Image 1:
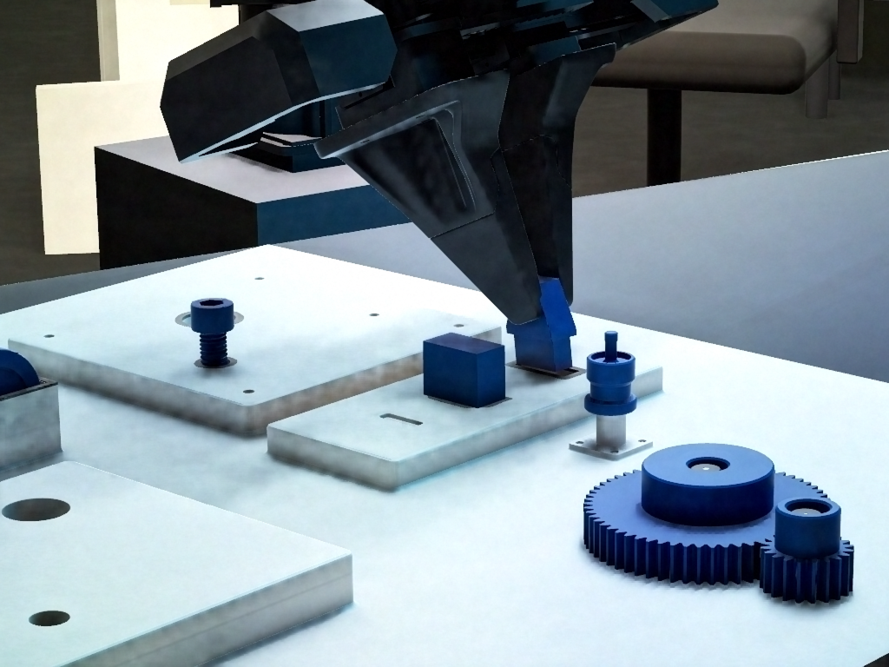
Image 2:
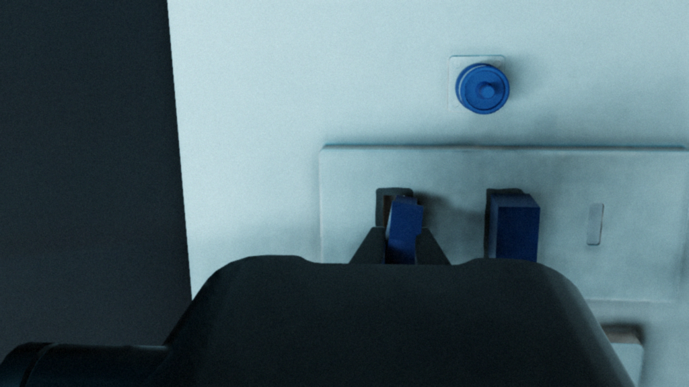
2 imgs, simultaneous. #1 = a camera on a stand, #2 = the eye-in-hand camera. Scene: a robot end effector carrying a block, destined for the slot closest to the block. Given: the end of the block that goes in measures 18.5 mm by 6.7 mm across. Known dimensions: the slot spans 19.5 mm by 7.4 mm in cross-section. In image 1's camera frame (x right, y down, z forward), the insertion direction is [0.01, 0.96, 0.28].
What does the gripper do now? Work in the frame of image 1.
Swing the block's rear end 4.9° right and 2.8° closer to the camera, pivoting on its leading end. Turn it 10.6° counterclockwise, as seen from its rear end. Move the block 1 mm right and 2 mm farther from the camera. Then slide it straight in.

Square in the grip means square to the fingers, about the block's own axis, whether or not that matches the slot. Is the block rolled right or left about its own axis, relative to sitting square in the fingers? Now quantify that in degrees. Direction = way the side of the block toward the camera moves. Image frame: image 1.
11.0° left
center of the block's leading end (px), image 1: [544, 365]
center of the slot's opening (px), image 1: [547, 367]
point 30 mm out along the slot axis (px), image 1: [546, 269]
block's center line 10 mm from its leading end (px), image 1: [541, 332]
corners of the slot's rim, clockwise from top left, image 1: [514, 364], [530, 358], [580, 370], [564, 376]
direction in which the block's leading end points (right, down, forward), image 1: [0.10, 0.97, 0.22]
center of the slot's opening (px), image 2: [394, 223]
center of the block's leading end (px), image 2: [401, 222]
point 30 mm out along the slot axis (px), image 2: [391, 254]
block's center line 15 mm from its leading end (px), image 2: [401, 241]
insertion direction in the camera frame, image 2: [0.11, -0.25, 0.96]
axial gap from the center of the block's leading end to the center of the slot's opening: 1 mm
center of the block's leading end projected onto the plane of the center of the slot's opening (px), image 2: [401, 220]
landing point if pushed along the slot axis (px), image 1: [544, 370]
